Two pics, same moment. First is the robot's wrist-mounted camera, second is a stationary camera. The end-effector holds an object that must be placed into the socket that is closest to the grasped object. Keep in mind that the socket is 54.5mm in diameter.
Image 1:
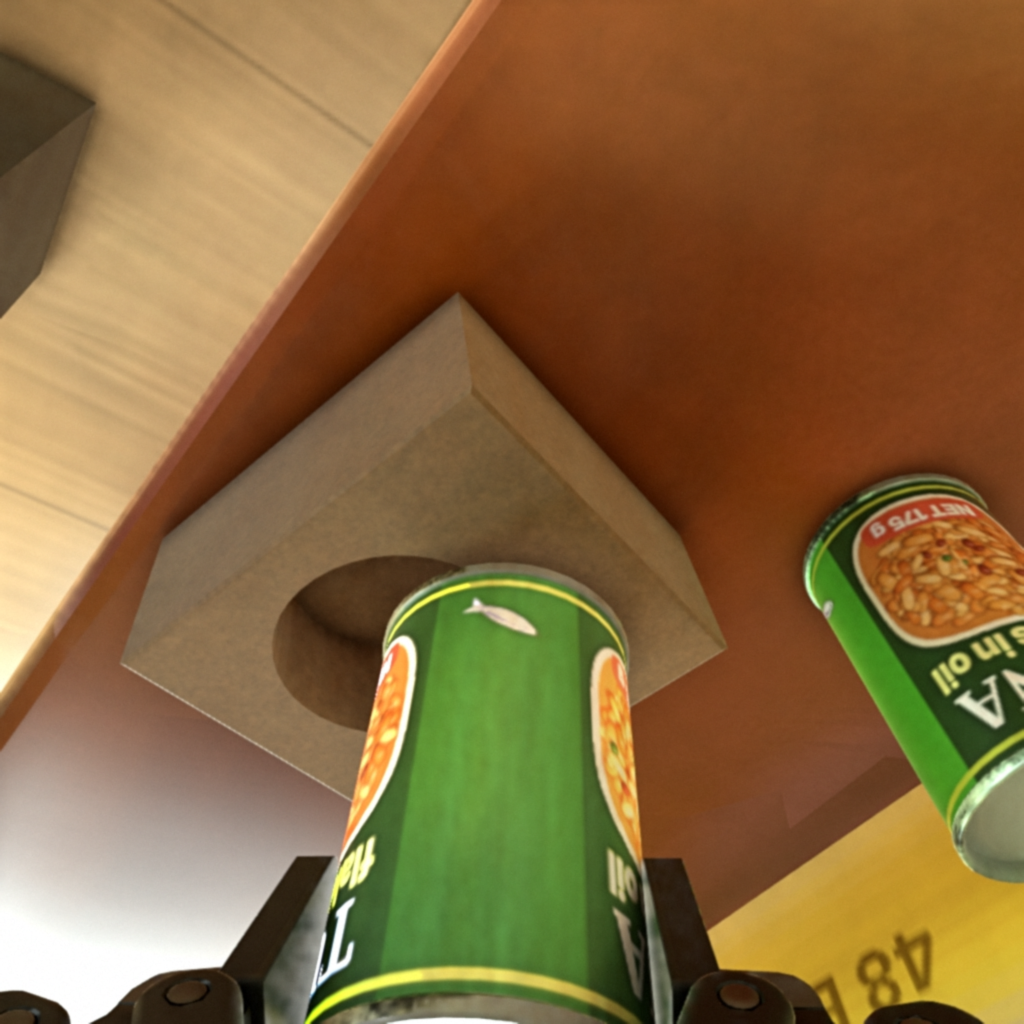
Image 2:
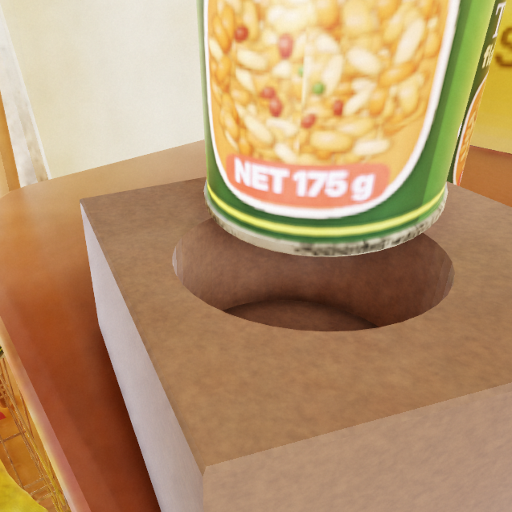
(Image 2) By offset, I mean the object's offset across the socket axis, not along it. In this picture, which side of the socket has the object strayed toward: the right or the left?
It has strayed toward the right.
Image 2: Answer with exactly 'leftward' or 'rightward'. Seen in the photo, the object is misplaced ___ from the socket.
rightward
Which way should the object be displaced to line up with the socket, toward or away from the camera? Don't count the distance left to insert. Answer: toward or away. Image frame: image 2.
toward
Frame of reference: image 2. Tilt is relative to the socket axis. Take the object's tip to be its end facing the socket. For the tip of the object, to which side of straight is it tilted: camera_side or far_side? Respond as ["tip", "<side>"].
["tip", "far_side"]
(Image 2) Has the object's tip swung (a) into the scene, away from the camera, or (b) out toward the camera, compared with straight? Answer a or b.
a
